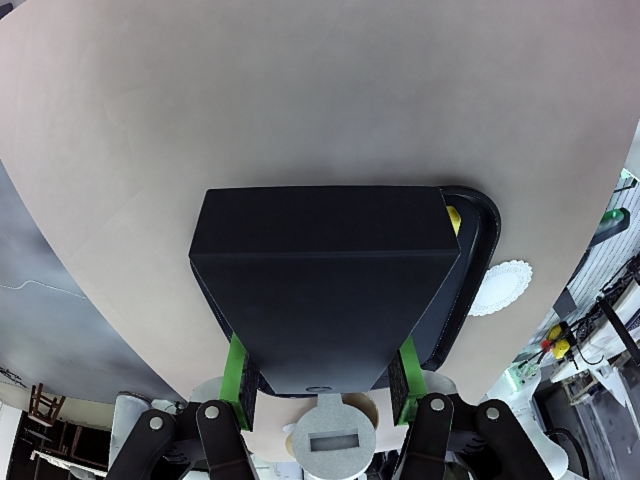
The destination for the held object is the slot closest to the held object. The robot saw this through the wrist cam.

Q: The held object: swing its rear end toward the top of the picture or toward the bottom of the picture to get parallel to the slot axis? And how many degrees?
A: up, 11.3°

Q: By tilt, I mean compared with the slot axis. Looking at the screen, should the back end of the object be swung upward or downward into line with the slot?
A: upward

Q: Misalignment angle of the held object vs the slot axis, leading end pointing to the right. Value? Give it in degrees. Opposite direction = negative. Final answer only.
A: -4.6

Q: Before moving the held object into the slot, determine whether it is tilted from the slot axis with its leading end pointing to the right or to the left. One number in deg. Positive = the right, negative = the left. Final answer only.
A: -4.6

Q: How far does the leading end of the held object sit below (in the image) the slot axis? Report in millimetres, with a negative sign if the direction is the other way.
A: 6.7

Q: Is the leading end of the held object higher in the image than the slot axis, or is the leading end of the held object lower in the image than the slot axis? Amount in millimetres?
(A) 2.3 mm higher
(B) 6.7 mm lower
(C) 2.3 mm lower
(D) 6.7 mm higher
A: B

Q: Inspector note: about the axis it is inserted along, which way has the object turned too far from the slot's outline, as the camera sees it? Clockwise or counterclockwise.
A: clockwise
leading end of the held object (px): (321,378)
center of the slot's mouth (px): (333,440)
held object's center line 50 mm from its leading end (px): (321,356)
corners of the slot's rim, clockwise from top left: (307,433), (358,427), (360,447), (308,452)
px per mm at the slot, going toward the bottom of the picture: 0.8
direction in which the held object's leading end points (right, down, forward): [0.00, 0.61, 0.79]
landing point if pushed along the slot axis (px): (335,445)
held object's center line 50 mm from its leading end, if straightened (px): (313,338)
